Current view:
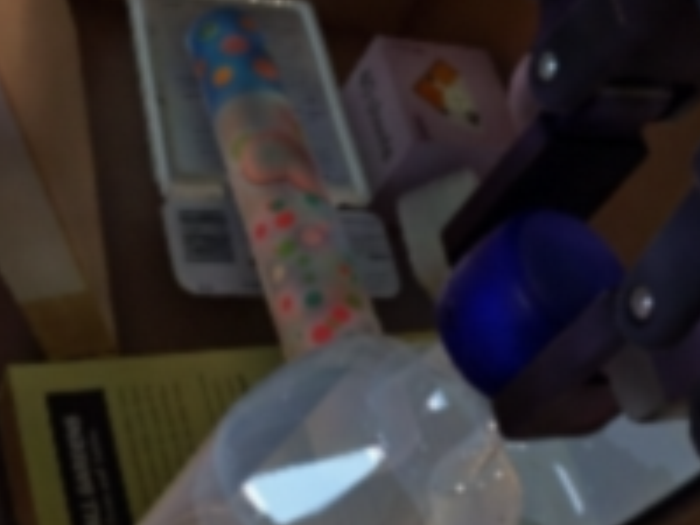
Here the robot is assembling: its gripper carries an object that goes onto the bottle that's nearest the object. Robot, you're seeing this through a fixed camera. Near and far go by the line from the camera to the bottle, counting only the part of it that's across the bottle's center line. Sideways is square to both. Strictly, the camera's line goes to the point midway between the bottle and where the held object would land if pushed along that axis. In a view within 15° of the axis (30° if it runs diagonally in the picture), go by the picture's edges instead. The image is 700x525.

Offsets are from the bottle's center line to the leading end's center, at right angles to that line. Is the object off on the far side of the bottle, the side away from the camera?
No
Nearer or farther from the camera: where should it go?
farther
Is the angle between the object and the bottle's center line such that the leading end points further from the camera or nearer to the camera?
Nearer
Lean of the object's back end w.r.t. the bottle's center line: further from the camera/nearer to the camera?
Further
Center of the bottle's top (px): (492, 370)
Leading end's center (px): (499, 340)
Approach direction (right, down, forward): [-0.31, 0.65, 0.70]
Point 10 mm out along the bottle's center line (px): (520, 344)
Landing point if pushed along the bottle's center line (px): (466, 372)
